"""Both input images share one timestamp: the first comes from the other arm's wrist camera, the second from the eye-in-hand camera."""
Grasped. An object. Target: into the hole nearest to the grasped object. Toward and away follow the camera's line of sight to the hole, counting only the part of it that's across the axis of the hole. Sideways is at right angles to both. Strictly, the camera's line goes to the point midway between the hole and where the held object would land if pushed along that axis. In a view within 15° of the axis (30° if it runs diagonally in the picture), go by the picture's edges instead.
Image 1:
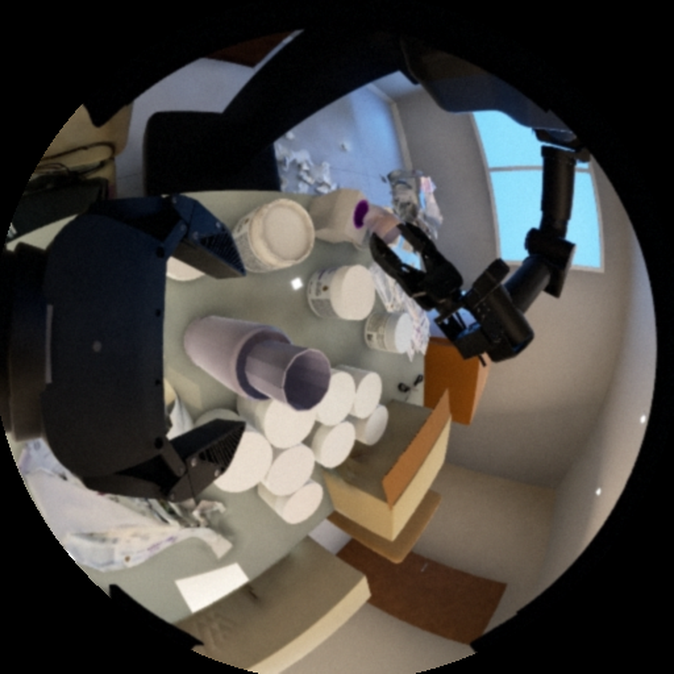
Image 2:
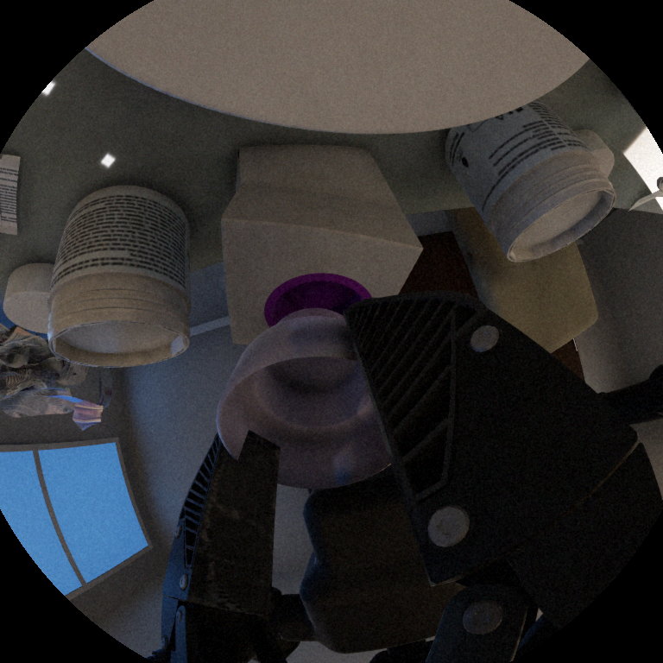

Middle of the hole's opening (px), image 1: [361, 214]
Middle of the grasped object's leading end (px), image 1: [371, 214]
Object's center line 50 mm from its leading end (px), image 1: [390, 232]
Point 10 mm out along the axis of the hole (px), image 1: [366, 215]
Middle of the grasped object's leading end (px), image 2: [314, 351]
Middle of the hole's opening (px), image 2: [319, 315]
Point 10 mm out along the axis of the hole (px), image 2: [320, 331]
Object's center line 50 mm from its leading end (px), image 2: [317, 426]
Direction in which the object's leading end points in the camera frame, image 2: [-0.07, -0.43, 0.90]
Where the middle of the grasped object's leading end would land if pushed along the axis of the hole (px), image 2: [313, 320]
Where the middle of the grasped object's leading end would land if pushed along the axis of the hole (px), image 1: [362, 212]

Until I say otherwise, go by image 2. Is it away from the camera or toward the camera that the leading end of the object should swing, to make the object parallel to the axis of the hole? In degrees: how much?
Toward, 28 degrees

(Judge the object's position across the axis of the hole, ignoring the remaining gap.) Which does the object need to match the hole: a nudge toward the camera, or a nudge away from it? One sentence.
It needs a nudge toward the camera.

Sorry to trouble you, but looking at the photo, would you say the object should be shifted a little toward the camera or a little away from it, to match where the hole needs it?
toward

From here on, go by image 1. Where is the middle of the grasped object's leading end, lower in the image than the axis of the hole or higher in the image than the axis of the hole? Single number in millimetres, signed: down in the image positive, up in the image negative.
-3.9
